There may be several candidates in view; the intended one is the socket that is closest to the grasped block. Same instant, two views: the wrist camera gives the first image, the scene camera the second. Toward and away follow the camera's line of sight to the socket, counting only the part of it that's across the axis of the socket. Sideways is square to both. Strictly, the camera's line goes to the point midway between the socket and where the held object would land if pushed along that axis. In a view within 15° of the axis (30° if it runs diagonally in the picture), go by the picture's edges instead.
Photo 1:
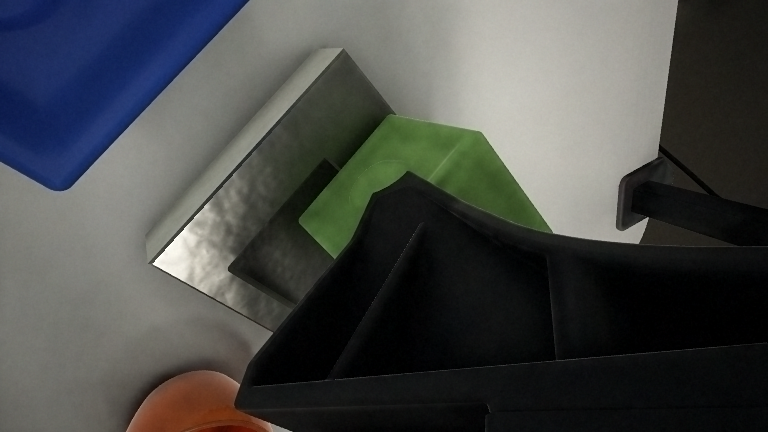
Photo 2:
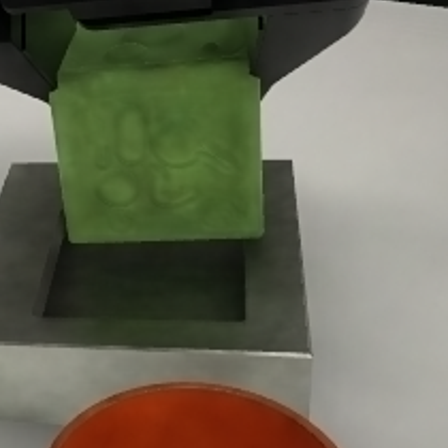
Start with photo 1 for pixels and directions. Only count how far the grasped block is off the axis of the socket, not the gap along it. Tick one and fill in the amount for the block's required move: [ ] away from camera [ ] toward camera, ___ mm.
Toward camera, 7 mm
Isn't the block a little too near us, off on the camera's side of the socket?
No
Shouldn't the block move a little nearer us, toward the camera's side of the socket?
Yes
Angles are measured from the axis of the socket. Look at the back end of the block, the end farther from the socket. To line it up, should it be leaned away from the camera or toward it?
Away
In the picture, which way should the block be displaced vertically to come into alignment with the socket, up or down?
Down
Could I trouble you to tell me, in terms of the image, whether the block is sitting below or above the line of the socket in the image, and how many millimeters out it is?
Above, 29 mm
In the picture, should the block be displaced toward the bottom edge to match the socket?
Yes
